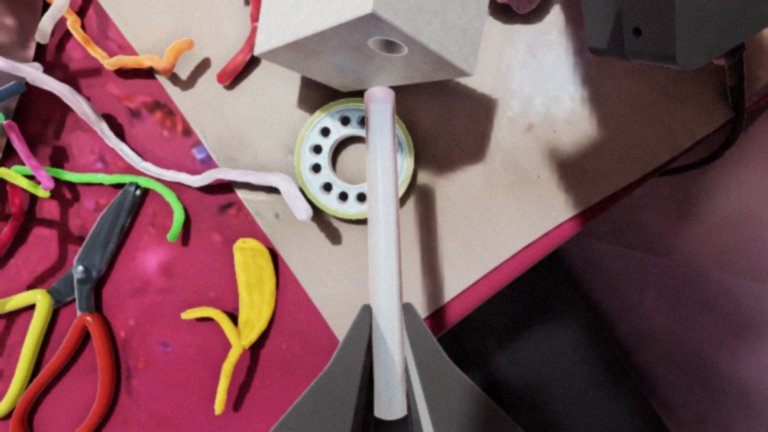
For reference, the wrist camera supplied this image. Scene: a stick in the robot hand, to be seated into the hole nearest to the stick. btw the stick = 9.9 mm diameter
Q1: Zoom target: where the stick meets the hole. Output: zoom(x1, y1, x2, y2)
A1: zoom(230, 0, 470, 240)
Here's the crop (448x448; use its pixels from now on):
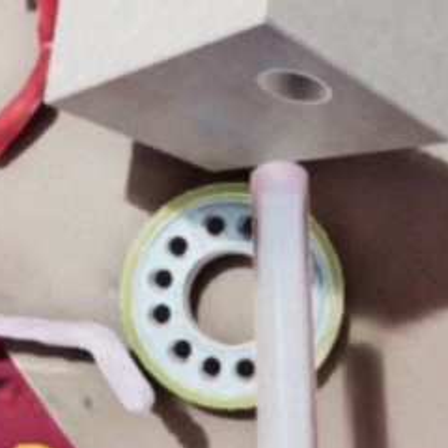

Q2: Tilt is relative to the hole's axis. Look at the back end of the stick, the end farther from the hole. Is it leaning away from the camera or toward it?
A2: Toward it

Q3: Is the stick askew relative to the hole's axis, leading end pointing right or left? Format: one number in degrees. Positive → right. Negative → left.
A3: -12

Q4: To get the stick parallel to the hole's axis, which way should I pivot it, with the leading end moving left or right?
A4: right

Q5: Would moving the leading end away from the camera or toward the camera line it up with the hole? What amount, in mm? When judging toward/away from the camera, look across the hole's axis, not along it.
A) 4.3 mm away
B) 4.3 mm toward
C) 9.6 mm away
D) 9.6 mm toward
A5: B

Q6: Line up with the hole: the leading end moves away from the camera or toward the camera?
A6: toward
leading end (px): (279, 176)
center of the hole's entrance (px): (294, 87)
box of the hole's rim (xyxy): [260, 71, 328, 102]
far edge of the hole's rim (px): (292, 100)
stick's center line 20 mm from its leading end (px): (282, 284)
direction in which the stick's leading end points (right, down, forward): [-0.03, -0.99, 0.16]
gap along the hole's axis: 13.7 mm
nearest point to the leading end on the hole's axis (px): (279, 169)
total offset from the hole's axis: 4.3 mm
